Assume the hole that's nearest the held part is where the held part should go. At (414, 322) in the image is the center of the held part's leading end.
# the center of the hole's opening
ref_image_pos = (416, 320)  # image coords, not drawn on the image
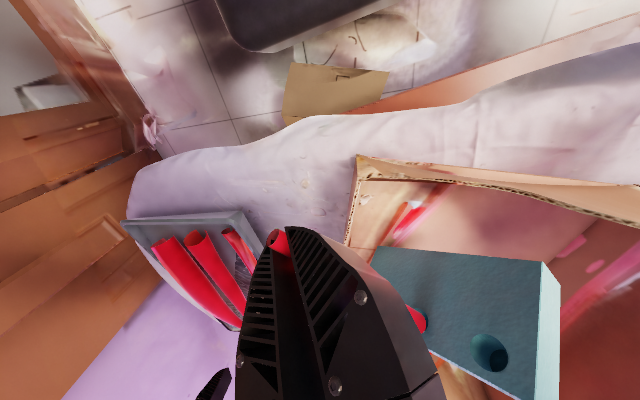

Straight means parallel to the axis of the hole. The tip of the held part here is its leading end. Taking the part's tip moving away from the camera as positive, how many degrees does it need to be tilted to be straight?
-8°

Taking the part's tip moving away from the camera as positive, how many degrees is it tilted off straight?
8°

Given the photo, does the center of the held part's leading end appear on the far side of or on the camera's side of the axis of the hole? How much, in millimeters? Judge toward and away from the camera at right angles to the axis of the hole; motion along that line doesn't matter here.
Camera's side, 2.1 mm

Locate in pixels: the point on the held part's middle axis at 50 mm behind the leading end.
(378, 300)

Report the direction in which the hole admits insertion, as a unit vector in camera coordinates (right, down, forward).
[0.73, 0.60, 0.32]

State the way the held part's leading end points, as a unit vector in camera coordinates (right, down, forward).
[0.69, 0.57, 0.45]

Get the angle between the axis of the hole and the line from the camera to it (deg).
34°

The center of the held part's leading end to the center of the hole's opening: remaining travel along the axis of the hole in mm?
3.9 mm

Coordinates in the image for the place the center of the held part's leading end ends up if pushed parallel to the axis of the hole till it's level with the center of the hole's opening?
(417, 324)
